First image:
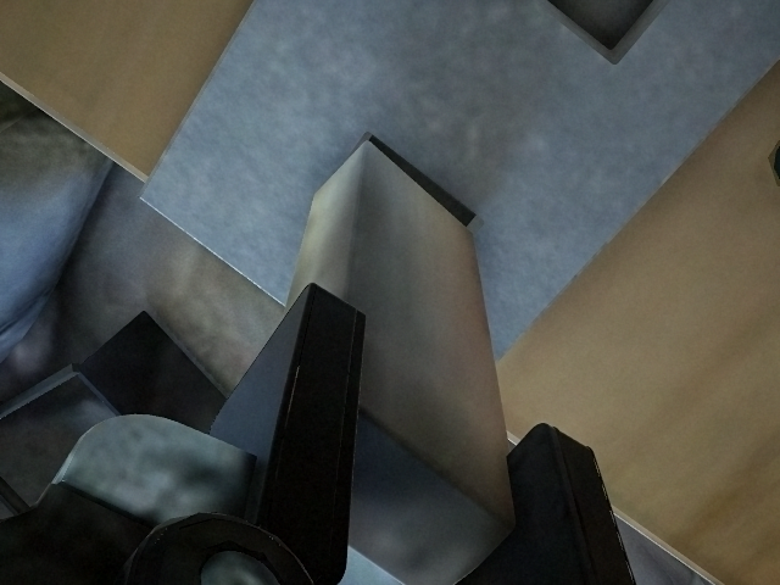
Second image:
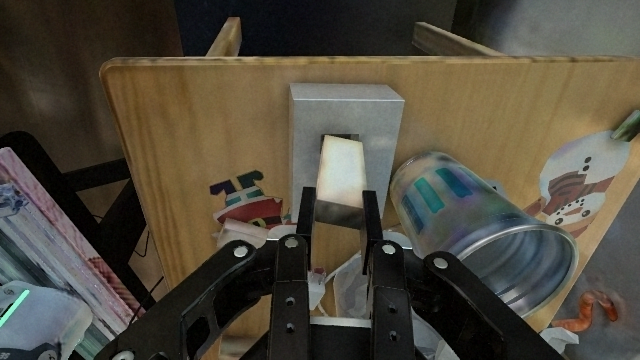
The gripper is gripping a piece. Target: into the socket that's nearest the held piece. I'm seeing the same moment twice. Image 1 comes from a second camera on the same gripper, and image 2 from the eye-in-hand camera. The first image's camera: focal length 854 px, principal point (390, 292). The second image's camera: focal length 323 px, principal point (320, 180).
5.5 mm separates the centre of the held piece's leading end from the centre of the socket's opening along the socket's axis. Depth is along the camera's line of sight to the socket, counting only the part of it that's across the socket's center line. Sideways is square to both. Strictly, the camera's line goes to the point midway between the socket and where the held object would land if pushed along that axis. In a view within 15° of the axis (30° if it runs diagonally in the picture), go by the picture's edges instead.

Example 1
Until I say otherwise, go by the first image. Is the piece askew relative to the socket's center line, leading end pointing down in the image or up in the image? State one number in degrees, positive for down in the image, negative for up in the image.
-6
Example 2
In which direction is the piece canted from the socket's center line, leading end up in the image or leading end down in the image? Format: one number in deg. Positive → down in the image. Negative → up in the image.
-6
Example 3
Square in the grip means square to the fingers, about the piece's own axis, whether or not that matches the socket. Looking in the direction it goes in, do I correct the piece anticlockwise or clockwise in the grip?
anticlockwise
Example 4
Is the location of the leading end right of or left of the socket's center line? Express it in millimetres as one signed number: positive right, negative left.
-0.3
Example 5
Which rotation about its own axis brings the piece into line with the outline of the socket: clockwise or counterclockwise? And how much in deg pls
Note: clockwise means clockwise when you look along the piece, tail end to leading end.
8 degrees counterclockwise
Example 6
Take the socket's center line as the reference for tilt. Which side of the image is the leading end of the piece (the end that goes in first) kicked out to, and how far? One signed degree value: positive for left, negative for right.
11°
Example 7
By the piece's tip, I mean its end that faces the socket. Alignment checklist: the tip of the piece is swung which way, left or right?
left
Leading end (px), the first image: (394, 214)
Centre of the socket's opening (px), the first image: (402, 207)
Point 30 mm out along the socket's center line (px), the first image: (365, 263)
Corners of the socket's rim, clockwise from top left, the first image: (366, 129), (485, 221), (435, 281), (321, 194)
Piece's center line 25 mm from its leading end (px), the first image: (392, 278)
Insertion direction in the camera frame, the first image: [0.20, -0.37, 0.91]
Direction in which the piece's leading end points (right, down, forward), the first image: [0.02, -0.47, 0.88]
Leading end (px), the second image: (341, 147)
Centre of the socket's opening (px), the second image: (339, 144)
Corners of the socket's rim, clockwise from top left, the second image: (320, 134), (359, 133), (356, 153), (319, 154)
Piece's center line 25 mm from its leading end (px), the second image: (341, 165)
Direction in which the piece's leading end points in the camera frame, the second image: [0.07, -0.53, 0.85]
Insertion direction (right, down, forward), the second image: [-0.14, -0.51, 0.85]
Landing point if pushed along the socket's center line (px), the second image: (339, 144)
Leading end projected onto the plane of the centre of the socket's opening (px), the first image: (400, 206)
